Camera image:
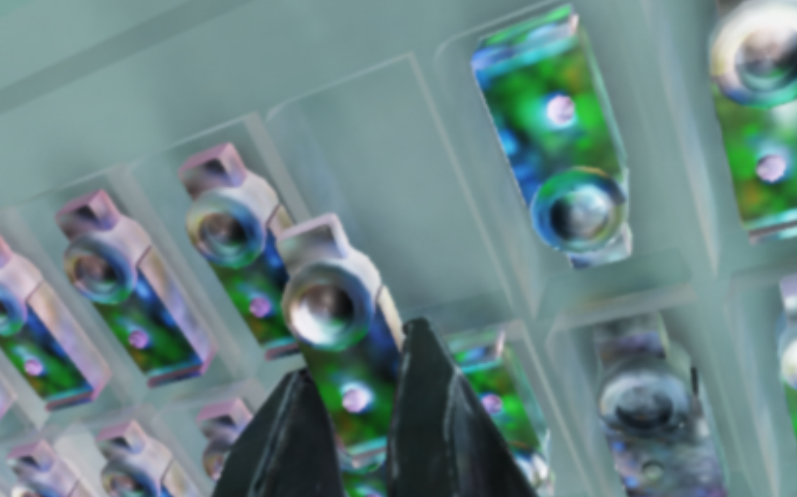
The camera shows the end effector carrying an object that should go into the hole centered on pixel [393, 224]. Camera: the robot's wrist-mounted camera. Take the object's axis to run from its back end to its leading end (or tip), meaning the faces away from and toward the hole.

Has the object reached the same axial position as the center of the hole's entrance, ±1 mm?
no
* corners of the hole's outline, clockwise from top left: [257, 114], [408, 56], [518, 325], [382, 355]
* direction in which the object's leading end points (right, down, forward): [0.17, -0.42, 0.89]
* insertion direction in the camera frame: [0.25, -0.62, 0.74]
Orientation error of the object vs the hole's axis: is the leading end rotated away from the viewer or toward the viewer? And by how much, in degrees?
away, 15°
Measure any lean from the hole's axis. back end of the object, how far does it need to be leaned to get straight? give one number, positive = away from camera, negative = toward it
+15°
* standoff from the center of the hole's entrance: 8.9 mm
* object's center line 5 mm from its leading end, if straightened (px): [347, 351]
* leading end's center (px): [356, 329]
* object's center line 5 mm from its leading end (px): [350, 343]
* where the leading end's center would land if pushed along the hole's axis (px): [370, 293]
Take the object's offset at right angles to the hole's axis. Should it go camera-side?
Yes.
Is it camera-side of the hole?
No.
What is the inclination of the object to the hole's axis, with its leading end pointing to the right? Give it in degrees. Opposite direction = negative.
0
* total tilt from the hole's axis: 15°
